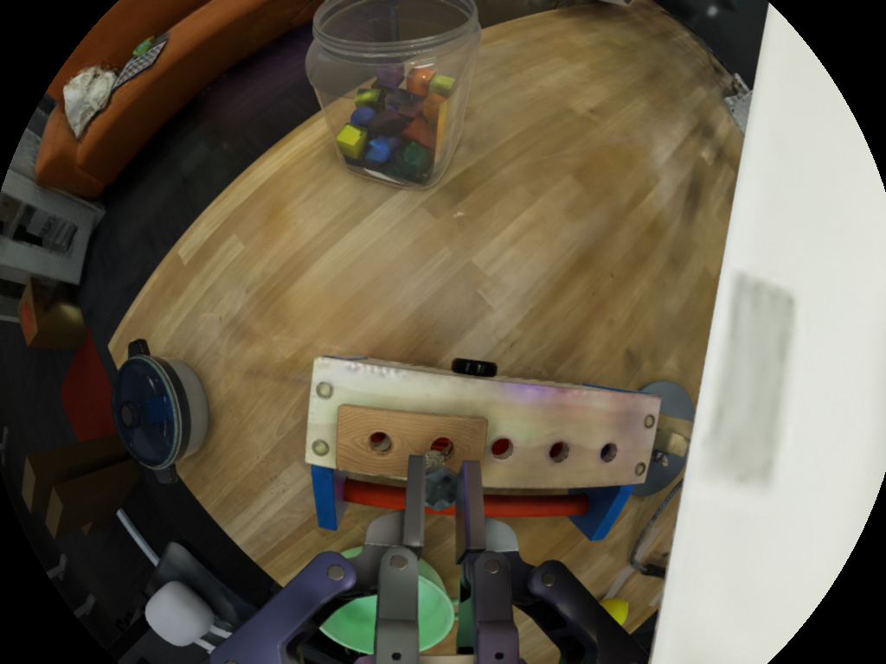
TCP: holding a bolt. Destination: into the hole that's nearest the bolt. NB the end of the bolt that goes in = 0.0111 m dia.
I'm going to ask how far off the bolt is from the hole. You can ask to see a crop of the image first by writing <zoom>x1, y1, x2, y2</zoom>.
<zoom>390, 420, 490, 520</zoom>
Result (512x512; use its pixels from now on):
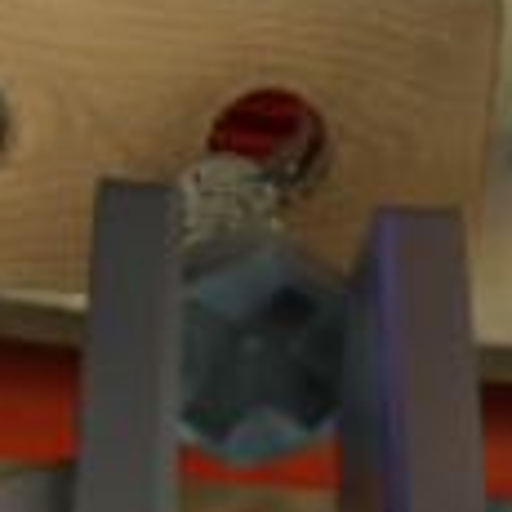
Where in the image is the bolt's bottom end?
[220, 185]
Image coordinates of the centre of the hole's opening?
[269, 148]
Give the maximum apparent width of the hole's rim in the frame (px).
120 px
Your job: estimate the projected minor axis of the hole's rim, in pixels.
112 px
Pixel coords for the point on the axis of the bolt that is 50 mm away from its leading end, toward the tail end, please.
[254, 362]
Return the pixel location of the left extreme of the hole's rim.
[210, 158]
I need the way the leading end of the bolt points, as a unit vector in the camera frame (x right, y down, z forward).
[-0.08, 0.08, 0.99]
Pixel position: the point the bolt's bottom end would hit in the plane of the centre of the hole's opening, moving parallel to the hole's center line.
[218, 170]
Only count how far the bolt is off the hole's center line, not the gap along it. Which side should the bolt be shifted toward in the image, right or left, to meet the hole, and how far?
Right, 6 mm
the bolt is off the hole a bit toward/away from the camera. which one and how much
away, 2 mm
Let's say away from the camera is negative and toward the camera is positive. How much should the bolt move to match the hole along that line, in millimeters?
+2 mm
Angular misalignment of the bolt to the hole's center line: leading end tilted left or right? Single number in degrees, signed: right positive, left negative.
-1
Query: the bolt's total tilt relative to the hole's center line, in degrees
1°
